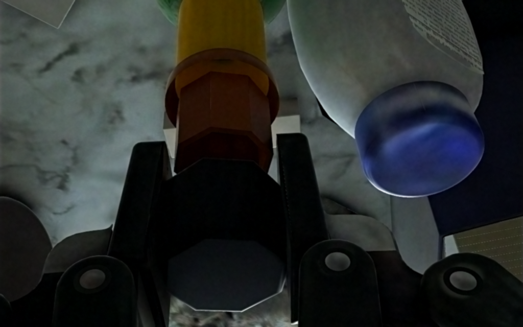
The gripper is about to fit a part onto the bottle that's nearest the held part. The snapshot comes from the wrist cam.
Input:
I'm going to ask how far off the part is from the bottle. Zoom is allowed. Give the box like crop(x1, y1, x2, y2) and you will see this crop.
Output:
crop(120, 60, 340, 280)
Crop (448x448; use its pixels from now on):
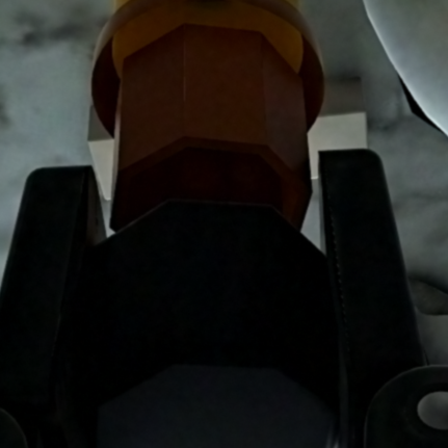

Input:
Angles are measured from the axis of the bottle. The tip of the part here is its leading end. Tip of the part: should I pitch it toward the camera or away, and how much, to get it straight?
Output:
Toward, 4°

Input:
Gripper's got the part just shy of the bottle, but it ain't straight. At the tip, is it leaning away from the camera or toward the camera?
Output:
Away

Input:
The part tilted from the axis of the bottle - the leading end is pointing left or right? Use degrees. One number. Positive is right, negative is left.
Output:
0

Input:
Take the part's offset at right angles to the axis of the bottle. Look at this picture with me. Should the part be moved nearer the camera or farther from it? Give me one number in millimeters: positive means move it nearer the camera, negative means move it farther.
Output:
+6.6 mm

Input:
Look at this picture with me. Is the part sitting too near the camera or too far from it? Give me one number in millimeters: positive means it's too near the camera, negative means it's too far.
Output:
-6.6 mm

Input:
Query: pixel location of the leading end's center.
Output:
(208, 280)

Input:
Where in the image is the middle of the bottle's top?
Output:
(210, 209)

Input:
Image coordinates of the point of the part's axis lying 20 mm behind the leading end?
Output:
(212, 429)

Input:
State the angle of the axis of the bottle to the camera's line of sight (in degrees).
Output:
47°

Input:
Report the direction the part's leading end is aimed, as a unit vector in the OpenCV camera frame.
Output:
[-0.06, -0.67, 0.74]

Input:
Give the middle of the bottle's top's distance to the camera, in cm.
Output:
13.6 cm

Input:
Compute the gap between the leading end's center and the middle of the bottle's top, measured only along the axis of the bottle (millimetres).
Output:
4.2 mm

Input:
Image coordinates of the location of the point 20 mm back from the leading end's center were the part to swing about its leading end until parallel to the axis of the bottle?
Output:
(210, 438)

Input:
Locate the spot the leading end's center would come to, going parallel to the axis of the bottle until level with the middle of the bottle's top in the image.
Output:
(208, 251)
